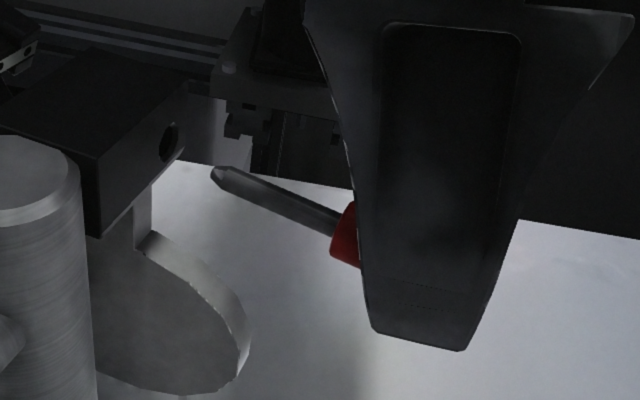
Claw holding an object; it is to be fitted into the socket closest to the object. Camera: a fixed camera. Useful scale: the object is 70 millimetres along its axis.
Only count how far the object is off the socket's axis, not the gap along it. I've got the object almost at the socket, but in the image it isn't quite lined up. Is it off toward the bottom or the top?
bottom

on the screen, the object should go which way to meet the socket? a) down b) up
b

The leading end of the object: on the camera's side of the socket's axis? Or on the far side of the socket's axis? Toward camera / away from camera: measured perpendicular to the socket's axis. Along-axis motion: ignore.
Far side

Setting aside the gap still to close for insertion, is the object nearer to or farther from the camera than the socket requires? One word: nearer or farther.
farther

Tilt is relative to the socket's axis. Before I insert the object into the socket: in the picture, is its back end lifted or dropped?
Dropped

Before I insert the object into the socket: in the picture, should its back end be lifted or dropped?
Lifted

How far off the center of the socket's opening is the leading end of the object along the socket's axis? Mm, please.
9.5 mm

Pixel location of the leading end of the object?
[212, 171]

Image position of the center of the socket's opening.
[167, 142]

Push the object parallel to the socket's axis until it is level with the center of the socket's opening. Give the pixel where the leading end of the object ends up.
[177, 159]

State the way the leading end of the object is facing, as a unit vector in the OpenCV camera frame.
[-0.90, -0.39, 0.19]

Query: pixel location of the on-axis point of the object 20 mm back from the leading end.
[286, 204]

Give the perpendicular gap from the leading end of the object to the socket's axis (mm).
10.0
